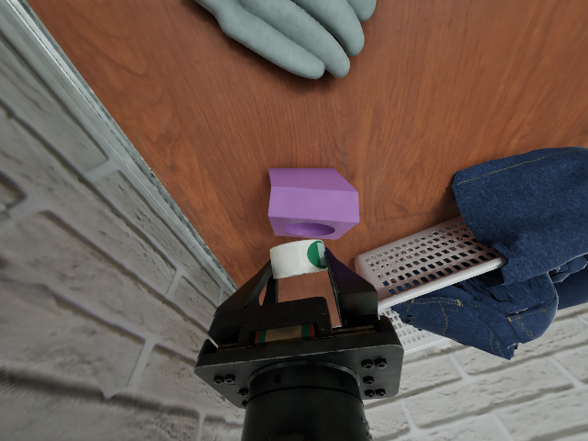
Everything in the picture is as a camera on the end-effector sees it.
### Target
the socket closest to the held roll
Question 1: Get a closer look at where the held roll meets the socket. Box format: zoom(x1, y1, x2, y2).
zoom(230, 160, 380, 310)
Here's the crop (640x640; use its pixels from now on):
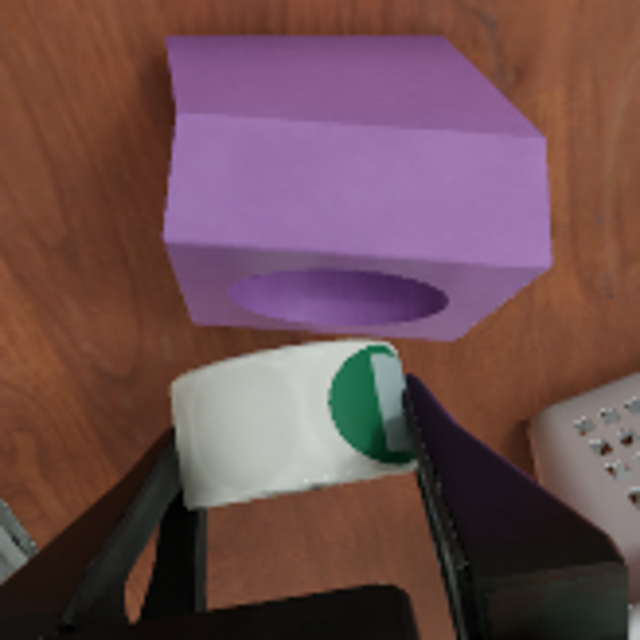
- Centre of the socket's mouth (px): (336, 301)
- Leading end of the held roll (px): (282, 366)
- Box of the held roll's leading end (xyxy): [169, 338, 394, 390]
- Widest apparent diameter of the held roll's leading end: 228 px
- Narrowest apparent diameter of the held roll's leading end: 35 px
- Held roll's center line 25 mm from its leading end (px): (301, 475)
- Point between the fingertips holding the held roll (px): (297, 424)
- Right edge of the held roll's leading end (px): (394, 347)
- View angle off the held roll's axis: 81°
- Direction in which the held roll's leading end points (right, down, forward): [-0.16, -0.94, 0.29]
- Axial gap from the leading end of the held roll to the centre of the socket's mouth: 18.5 mm
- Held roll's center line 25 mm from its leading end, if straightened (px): (276, 477)
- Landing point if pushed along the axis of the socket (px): (287, 291)
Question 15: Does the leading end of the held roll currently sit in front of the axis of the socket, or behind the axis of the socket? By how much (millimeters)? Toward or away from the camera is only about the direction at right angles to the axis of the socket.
Hard to tell from this view: probably between 20.0 mm in front and 4.0 mm in front. A closer look or another angle would help.
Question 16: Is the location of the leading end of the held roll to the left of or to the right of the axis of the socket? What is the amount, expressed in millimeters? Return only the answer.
Left, 12.4 mm
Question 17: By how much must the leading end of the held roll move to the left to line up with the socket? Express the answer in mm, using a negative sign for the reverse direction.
-12.4
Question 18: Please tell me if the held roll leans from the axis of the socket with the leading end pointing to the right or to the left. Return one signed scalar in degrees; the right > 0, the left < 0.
-13
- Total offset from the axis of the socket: 14.3 mm
